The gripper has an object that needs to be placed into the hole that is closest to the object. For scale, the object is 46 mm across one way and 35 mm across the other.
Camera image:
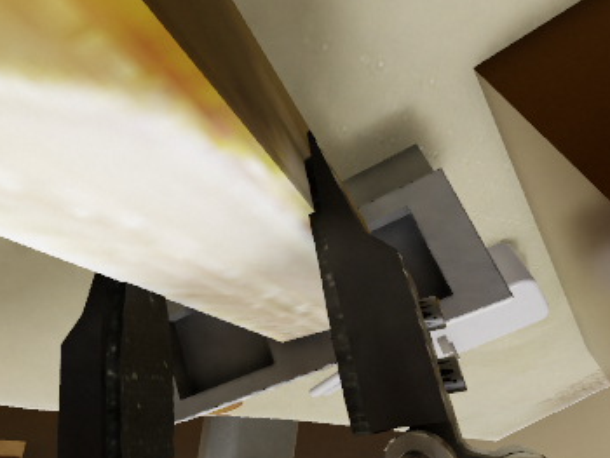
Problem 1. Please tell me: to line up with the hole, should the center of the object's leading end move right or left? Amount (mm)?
right, 16.9 mm
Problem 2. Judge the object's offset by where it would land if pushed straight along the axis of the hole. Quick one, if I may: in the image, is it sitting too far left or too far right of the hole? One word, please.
left
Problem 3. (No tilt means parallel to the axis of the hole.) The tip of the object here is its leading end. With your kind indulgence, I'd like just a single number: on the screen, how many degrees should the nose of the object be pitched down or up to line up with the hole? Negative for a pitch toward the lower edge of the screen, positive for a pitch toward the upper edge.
+8°
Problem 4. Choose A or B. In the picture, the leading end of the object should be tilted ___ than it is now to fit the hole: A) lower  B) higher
B
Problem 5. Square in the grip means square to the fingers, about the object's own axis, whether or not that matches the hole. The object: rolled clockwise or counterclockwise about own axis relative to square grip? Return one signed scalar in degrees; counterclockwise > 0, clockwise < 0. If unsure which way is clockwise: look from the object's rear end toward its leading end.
2
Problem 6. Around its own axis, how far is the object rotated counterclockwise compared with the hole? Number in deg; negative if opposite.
-6
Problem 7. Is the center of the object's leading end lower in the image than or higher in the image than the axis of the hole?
lower
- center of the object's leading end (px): (325, 285)
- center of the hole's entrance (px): (369, 273)
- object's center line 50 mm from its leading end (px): (279, 245)
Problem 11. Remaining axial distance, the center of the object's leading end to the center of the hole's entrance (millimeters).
Unclear from nearly end-on: about 0 to 18 mm. A look from the side would help.
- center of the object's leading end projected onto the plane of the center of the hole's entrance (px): (328, 286)
